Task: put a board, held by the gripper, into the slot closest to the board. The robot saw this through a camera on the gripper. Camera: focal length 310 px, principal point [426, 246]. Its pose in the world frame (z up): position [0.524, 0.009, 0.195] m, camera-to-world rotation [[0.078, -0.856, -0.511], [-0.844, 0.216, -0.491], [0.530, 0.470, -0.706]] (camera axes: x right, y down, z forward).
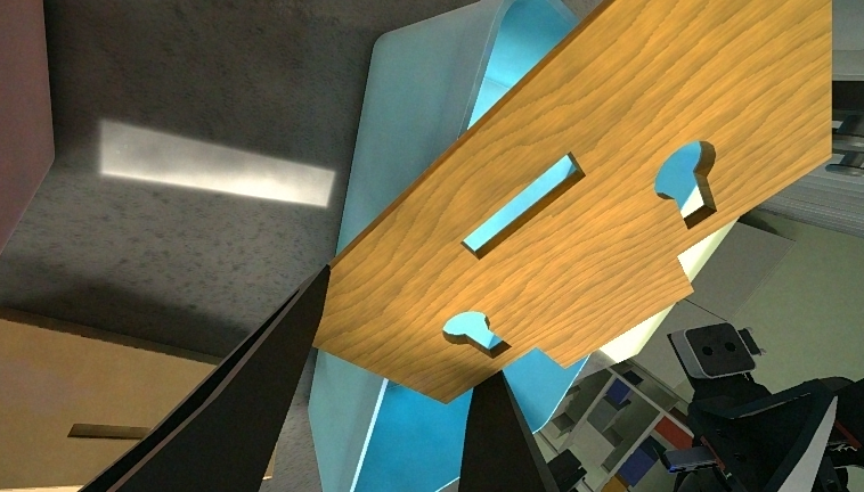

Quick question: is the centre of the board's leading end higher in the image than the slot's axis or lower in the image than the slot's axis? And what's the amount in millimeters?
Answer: Lower, 0.8 mm
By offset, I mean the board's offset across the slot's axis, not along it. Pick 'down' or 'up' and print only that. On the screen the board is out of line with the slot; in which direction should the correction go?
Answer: up
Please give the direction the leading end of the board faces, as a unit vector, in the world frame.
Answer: [-0.74, 0.61, -0.29]
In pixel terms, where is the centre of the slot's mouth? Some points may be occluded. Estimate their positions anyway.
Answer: [176, 435]
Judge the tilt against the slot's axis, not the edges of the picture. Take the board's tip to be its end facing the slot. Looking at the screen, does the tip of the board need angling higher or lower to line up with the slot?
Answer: Higher
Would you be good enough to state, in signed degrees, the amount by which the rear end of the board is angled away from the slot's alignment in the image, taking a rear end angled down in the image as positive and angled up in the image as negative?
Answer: -14°
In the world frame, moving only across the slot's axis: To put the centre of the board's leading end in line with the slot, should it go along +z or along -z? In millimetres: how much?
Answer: -z, 1.6 mm
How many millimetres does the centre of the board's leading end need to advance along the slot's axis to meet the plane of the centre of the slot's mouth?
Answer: 114.2 mm
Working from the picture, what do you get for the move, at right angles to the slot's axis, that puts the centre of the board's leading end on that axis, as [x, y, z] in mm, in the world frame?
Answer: [-0.9, -2.1, -1.6]
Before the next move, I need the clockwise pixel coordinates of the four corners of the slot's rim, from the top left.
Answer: [74, 423], [251, 433], [249, 444], [66, 437]
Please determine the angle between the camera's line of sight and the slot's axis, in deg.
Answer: 27 degrees
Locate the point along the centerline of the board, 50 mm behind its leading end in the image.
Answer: [496, 275]
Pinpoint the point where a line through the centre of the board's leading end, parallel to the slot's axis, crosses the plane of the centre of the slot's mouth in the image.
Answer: [170, 439]
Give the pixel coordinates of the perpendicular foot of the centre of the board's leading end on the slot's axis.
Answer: [377, 364]
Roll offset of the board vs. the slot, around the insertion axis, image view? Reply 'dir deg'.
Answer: cw 12
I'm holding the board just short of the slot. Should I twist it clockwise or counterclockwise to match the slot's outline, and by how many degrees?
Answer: Counterclockwise, 12 degrees.
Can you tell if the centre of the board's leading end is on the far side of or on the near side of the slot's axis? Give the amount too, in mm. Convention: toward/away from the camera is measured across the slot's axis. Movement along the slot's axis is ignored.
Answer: Near side, 2.6 mm
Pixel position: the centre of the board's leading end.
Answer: [374, 368]
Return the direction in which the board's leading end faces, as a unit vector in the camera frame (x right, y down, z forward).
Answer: [-0.73, 0.63, 0.29]
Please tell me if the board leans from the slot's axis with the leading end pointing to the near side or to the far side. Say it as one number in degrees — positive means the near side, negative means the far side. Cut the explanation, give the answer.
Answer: -3
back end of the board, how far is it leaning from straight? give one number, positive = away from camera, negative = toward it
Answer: -3°
